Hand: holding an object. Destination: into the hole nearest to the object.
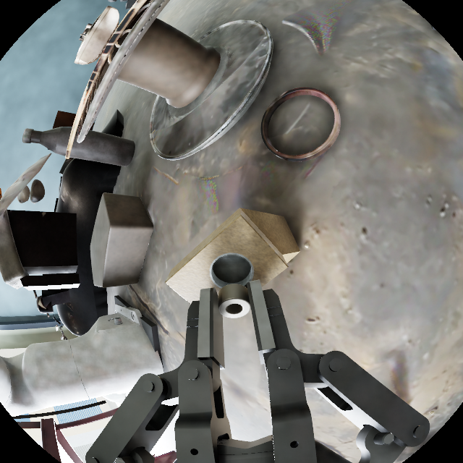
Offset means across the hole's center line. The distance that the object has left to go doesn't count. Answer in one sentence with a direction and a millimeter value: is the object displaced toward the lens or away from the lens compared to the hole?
It is displaced 12.0 mm away from the lens.
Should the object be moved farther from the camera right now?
No
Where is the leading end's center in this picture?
(233, 294)
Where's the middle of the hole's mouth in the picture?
(231, 272)
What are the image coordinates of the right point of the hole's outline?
(252, 272)
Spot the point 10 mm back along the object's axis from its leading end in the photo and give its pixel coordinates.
(234, 308)
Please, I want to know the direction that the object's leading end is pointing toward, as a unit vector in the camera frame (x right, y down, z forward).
[-0.05, -0.49, 0.87]
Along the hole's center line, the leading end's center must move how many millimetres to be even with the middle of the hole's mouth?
2.9 mm
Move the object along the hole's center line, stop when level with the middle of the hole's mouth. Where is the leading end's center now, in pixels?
(233, 290)
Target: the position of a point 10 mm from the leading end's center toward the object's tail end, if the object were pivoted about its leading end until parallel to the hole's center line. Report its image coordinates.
(233, 305)
